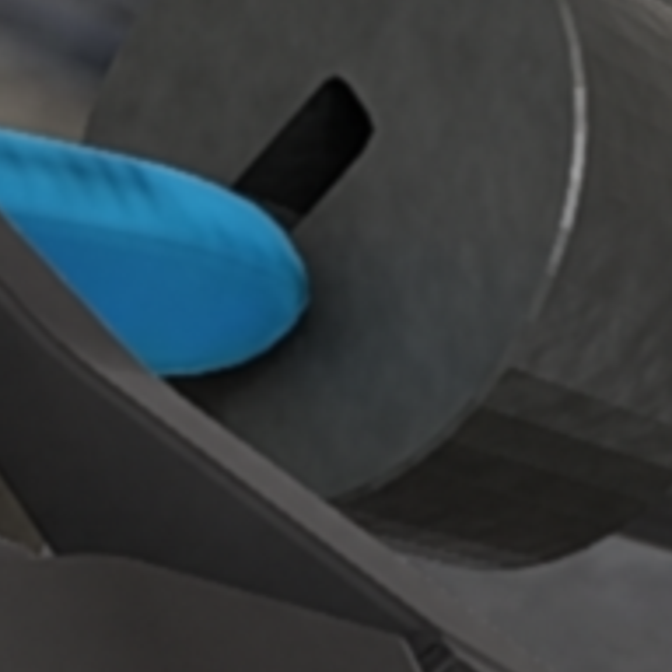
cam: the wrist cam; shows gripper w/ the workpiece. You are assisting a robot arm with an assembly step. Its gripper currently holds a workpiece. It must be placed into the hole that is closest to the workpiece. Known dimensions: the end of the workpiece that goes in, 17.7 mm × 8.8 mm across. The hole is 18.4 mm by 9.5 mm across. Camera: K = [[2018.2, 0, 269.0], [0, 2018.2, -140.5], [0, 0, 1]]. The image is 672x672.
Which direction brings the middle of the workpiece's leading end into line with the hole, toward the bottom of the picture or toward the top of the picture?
up
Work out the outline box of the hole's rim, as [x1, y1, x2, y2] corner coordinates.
[224, 75, 371, 262]
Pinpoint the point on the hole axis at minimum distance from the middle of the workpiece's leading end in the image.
(288, 165)
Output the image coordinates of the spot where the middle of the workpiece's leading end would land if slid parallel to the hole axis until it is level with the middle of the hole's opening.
(280, 303)
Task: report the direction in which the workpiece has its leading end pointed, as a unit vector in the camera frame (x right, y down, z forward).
[0.58, 0.29, 0.76]
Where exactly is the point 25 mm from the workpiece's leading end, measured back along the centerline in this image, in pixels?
(95, 262)
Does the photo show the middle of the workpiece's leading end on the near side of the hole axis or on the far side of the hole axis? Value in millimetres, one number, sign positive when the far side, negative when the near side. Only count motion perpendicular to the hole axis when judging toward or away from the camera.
-4
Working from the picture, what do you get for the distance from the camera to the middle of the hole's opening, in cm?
19.4 cm
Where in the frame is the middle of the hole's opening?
(296, 168)
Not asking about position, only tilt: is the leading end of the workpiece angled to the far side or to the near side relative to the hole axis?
far side
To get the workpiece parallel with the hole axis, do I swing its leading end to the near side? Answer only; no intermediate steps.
yes
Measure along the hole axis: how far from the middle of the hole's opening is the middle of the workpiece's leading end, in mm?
1 mm
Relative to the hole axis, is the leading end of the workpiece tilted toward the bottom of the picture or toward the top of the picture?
up
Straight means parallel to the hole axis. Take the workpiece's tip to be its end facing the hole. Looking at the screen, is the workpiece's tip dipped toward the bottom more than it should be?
No
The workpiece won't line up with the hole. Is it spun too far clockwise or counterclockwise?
It's spun 4° too far clockwise.
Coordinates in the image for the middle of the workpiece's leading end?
(271, 300)
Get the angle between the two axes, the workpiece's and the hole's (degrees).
8 deg
